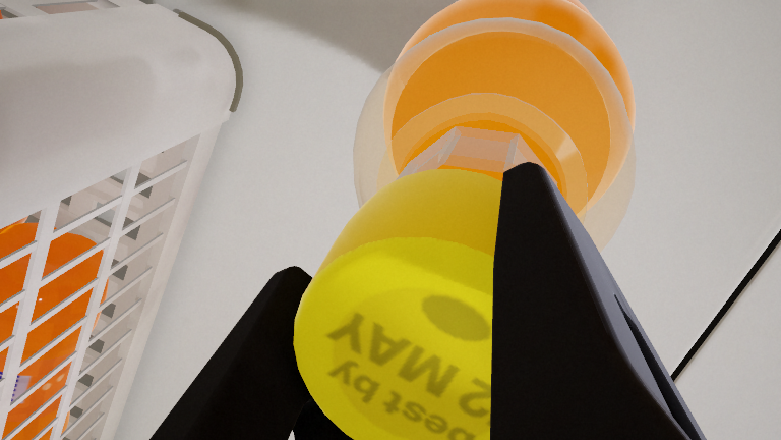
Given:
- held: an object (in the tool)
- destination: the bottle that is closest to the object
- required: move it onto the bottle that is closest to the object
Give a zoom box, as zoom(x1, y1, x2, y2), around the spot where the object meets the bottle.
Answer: zoom(220, 50, 590, 420)
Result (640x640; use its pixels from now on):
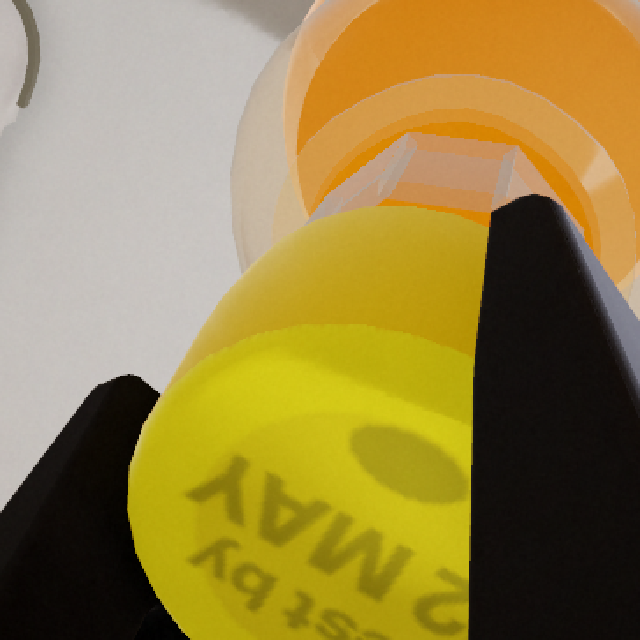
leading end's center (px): [402, 391]
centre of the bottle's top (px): [424, 329]
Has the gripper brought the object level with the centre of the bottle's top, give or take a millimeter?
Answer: no
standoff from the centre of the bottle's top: 4.9 mm
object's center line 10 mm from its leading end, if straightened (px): [380, 458]
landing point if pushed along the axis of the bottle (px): [411, 363]
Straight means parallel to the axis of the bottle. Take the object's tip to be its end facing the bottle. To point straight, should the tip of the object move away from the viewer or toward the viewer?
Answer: away
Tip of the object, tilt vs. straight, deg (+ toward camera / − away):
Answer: 5°
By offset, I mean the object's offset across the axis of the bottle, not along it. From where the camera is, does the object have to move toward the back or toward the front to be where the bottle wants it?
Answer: front
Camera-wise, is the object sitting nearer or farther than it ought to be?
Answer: farther
